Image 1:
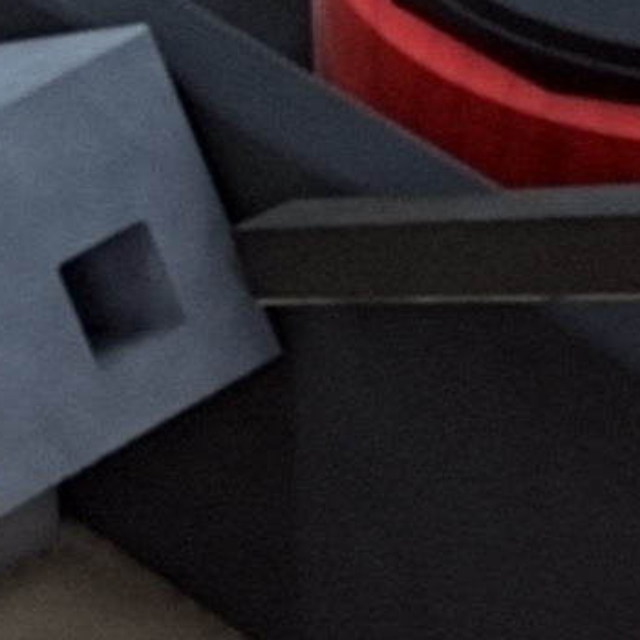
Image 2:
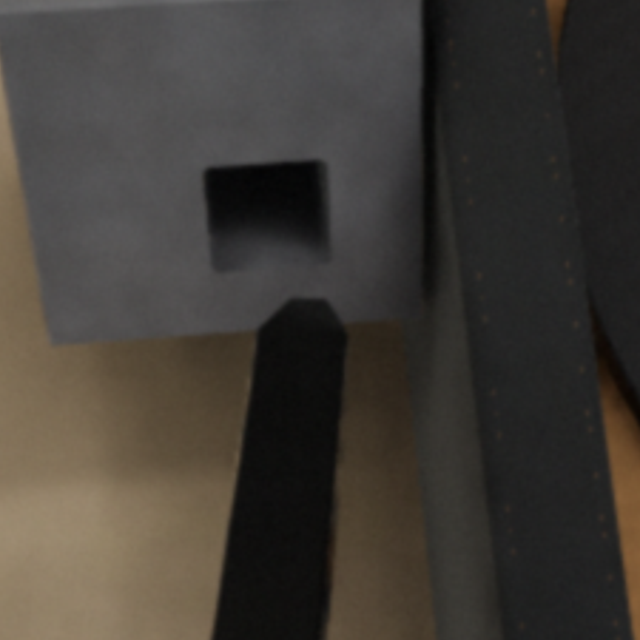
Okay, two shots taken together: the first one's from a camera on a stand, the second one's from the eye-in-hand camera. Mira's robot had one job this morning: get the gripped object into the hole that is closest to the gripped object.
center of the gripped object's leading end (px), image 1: (240, 252)
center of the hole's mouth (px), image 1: (122, 295)
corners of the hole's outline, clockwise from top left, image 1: (55, 266), (145, 216), (189, 324), (100, 374)
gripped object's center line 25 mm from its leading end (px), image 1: (390, 248)
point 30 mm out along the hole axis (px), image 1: (343, 277)
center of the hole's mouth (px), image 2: (268, 217)
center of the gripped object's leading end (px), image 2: (308, 314)
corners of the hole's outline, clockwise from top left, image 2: (201, 168), (327, 159), (332, 264), (212, 273)
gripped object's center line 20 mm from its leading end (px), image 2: (286, 500)
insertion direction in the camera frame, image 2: [-0.13, -0.70, 0.71]
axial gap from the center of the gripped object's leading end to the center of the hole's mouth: 15 mm
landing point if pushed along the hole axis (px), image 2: (291, 192)
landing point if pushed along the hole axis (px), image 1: (130, 262)
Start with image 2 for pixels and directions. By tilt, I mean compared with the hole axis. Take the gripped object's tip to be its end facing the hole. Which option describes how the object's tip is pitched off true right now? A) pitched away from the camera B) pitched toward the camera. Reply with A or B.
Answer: A
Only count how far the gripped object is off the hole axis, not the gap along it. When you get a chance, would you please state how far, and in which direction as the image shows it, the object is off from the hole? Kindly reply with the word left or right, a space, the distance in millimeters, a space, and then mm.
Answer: right 2 mm
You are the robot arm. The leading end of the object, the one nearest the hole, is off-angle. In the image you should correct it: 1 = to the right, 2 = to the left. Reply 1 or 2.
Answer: 2
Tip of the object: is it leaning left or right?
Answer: Right.
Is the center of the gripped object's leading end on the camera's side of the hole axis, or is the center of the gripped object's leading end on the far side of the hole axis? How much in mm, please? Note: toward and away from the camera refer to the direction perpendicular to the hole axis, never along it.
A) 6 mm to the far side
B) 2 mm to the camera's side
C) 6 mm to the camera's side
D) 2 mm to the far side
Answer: B
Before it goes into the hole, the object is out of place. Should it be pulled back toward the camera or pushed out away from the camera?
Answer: Pushed out
